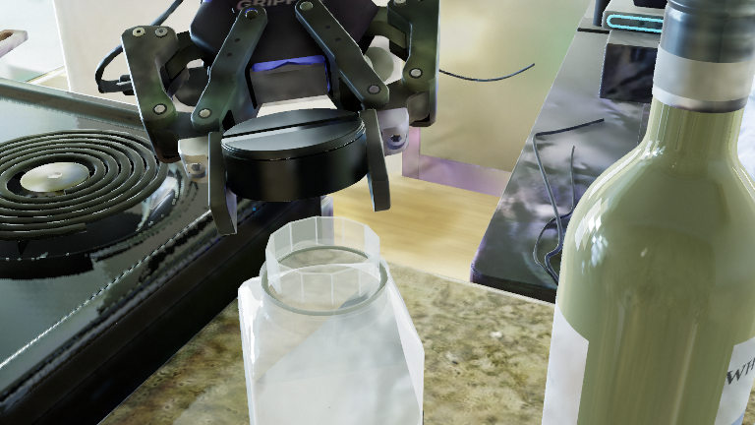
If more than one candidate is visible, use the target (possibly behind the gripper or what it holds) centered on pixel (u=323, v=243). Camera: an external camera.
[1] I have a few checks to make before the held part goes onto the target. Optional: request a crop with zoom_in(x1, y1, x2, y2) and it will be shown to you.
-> zoom_in(130, 60, 450, 380)
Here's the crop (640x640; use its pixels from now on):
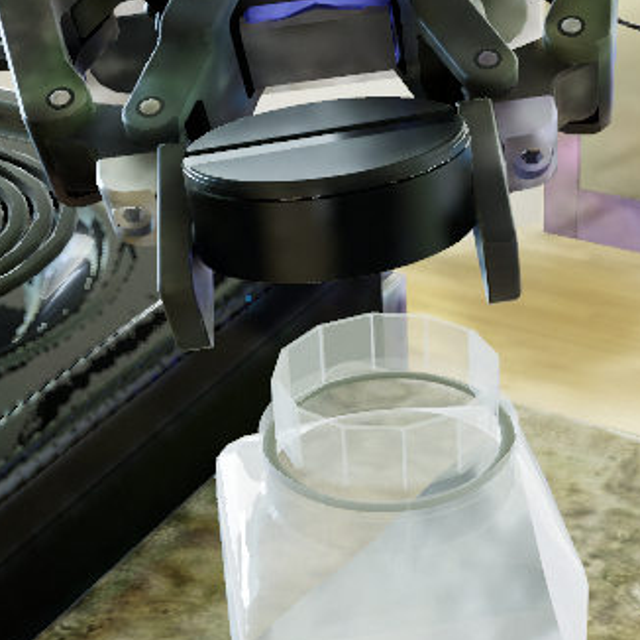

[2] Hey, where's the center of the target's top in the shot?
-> [386, 368]

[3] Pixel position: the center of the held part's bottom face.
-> [339, 231]

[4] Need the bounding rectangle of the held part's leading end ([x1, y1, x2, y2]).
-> [199, 184, 478, 285]

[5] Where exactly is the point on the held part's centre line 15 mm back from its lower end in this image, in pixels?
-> [328, 158]

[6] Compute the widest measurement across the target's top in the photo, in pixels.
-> 226 px

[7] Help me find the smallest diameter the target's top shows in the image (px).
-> 117 px

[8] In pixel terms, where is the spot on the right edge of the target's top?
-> [501, 362]

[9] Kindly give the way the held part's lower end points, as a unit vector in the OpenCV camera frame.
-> [0.11, 0.92, 0.38]

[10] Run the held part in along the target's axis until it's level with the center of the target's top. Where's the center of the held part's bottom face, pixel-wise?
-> [348, 400]

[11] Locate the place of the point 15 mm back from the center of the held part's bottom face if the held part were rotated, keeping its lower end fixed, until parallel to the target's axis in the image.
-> [335, 161]

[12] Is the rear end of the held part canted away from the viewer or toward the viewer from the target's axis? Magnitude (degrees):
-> away, 7°

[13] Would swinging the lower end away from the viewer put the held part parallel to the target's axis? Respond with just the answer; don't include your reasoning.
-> yes

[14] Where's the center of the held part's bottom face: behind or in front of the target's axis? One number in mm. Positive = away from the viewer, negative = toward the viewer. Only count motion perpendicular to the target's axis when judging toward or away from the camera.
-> -12.1
